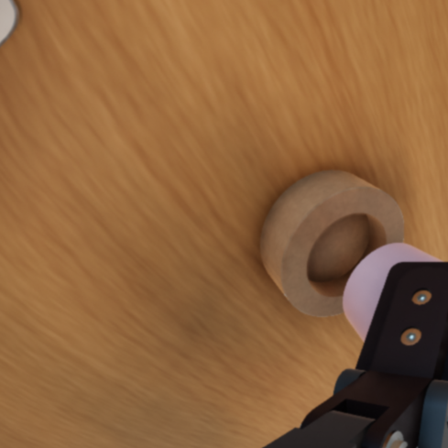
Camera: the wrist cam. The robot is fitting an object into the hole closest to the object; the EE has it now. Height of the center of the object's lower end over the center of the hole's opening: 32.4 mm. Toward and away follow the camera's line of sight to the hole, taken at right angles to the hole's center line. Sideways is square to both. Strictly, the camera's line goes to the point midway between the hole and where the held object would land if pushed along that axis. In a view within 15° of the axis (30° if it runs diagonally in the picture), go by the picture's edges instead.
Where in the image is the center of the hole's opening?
[348, 257]

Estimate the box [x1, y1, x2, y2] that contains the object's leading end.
[342, 242, 424, 329]

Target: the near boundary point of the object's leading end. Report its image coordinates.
[358, 264]

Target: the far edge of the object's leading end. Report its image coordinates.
[408, 307]

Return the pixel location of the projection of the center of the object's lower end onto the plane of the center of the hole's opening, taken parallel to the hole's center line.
[346, 254]

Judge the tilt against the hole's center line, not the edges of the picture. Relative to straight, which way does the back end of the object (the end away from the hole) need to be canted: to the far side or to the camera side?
Far side

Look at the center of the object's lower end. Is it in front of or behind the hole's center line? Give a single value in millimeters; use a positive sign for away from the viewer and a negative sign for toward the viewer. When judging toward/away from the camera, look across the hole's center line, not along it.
-2
